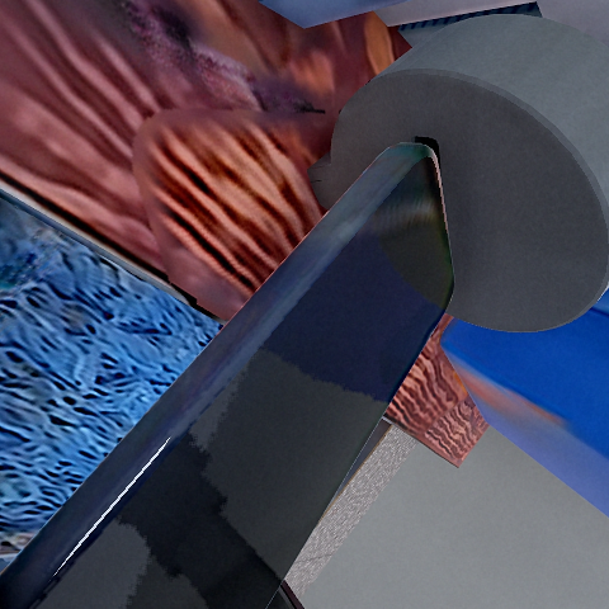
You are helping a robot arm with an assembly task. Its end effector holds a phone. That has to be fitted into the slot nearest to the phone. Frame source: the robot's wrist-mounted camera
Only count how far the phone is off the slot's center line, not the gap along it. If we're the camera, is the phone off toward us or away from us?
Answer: toward us
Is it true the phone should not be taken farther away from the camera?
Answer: No
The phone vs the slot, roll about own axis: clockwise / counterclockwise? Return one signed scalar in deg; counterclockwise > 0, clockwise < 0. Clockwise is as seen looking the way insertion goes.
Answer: -0.9
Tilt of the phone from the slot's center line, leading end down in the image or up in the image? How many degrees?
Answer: Up, 9.9 degrees
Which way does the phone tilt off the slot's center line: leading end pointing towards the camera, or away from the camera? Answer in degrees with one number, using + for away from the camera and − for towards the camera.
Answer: 0.8
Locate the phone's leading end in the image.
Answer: (436, 224)
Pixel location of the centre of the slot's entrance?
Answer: (433, 226)
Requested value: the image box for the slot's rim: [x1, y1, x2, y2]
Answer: [409, 135, 451, 292]
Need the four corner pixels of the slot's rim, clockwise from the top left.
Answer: (409, 135), (438, 138), (451, 292), (430, 283)
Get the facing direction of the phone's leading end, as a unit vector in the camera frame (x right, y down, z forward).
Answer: [0.59, -0.77, 0.24]
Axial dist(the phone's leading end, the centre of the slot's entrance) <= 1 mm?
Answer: No
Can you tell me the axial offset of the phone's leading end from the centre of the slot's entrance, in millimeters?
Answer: 14.0 mm
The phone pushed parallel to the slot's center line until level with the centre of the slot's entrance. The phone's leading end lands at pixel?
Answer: (465, 196)
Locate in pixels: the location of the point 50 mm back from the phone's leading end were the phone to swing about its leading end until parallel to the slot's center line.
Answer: (314, 341)
